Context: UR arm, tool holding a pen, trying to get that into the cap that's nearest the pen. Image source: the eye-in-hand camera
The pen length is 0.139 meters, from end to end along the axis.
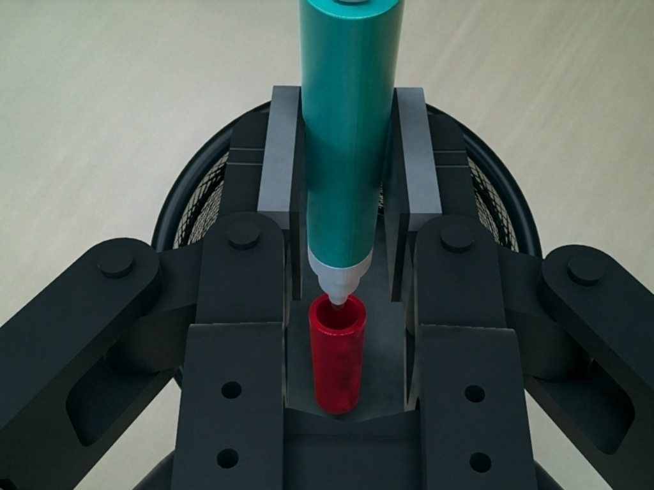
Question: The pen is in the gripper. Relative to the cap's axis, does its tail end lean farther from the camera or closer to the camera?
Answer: Closer
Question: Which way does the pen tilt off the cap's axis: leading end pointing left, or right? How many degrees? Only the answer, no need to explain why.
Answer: Left, 1 degree
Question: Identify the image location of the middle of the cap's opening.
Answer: (337, 312)
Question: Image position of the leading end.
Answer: (337, 305)
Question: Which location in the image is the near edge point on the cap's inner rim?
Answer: (337, 329)
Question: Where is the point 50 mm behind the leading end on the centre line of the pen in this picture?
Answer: (341, 226)
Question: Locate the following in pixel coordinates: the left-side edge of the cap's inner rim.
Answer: (316, 312)
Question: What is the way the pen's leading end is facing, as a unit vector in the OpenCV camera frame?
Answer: [0.00, 0.44, 0.90]
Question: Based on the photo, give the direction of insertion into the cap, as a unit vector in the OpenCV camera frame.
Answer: [0.00, 0.70, 0.71]
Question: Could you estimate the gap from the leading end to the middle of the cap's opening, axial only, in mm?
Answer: 2 mm
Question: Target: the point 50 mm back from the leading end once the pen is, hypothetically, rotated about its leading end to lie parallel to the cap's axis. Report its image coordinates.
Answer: (339, 173)
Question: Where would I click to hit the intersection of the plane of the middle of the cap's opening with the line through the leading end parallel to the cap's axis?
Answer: (337, 309)
